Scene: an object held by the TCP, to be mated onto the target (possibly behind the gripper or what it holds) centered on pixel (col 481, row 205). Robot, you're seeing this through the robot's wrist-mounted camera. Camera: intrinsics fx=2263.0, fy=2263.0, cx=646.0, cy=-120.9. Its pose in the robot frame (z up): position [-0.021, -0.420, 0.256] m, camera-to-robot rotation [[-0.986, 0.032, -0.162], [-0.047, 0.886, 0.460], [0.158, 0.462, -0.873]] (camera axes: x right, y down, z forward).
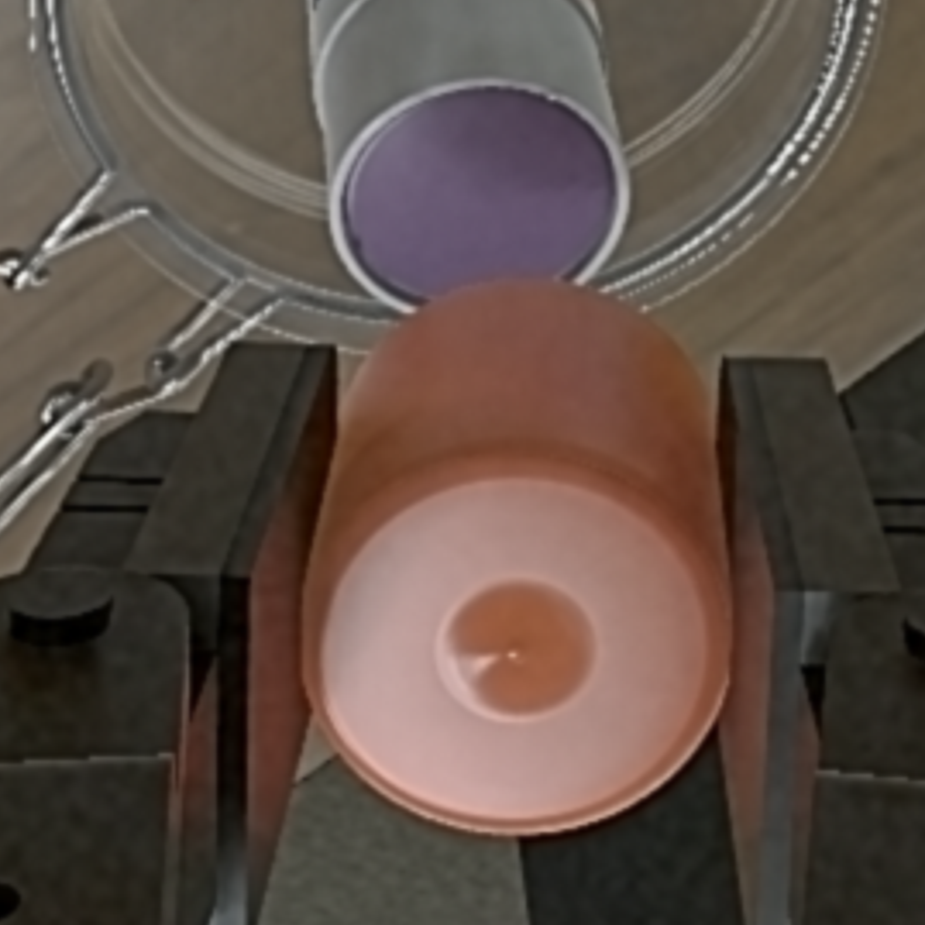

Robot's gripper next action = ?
Swing the object's back end 6° right and 15° to the far side, pivoting on its leading end. Then guide it straight on.
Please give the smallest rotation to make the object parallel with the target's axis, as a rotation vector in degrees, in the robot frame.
[-14, -8, 0]
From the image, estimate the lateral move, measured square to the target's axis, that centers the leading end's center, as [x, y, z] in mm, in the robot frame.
[0.5, 0.2, 0.0]
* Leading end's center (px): [527, 454]
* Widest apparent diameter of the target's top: 304 px
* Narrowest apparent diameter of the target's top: 245 px
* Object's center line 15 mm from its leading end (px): [521, 565]
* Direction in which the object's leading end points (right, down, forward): [-0.02, -0.23, 0.97]
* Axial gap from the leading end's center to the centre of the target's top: 0.030 m
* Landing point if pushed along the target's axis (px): [486, 203]
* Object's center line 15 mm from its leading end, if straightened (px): [553, 611]
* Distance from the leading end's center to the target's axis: 0.000 m
